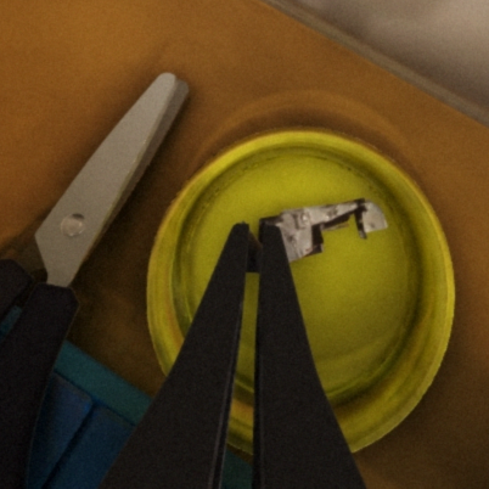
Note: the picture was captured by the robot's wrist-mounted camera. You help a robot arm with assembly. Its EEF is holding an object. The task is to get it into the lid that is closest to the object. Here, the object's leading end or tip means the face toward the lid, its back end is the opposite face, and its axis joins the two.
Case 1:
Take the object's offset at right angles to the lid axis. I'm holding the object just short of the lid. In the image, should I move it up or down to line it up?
down
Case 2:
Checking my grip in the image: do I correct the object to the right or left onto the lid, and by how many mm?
Right, 13.4 mm
